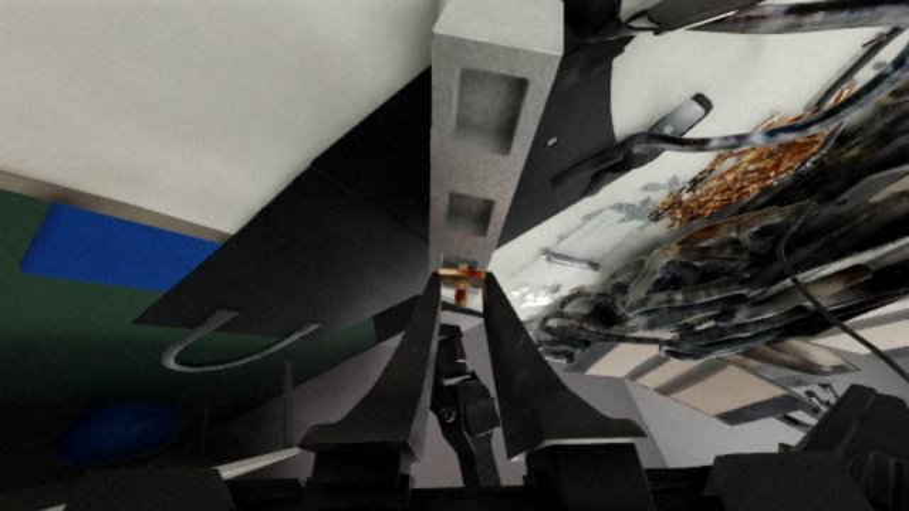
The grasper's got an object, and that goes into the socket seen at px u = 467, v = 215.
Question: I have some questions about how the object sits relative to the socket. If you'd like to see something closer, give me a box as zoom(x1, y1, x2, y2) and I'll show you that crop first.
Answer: zoom(380, 170, 580, 370)
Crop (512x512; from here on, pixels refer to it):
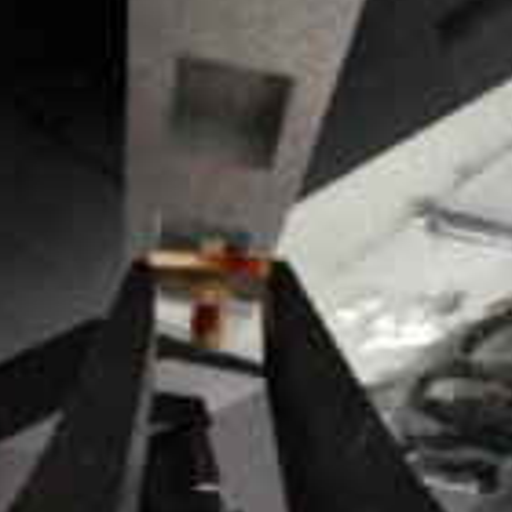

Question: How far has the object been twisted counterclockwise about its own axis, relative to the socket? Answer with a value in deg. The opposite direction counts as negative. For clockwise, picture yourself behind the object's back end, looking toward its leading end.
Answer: 6

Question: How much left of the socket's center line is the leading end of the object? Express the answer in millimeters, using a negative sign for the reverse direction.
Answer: -3

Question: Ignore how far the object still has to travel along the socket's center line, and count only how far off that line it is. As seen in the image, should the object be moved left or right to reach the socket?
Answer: Left

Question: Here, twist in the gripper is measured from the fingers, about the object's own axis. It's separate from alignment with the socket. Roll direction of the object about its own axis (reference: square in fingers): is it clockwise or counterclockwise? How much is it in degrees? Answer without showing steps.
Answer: 5° counterclockwise

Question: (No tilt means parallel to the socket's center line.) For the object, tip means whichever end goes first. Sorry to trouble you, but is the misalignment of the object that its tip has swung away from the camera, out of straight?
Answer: No

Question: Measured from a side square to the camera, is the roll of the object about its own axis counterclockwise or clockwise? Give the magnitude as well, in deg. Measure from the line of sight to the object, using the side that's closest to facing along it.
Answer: 3° counterclockwise

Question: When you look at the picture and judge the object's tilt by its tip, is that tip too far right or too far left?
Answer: The tip is too far left.

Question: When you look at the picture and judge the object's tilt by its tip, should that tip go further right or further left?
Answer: The tip should go further right.

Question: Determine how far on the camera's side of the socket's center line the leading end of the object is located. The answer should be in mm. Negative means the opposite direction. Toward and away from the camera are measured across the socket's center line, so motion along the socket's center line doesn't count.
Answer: -18
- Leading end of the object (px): x=212, y=242
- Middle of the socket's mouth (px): x=222, y=116
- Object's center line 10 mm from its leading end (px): x=208, y=296
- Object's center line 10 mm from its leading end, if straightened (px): x=202, y=290
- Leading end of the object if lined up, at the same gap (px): x=206, y=183
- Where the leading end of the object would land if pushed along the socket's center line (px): x=226, y=178
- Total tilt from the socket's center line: 17°
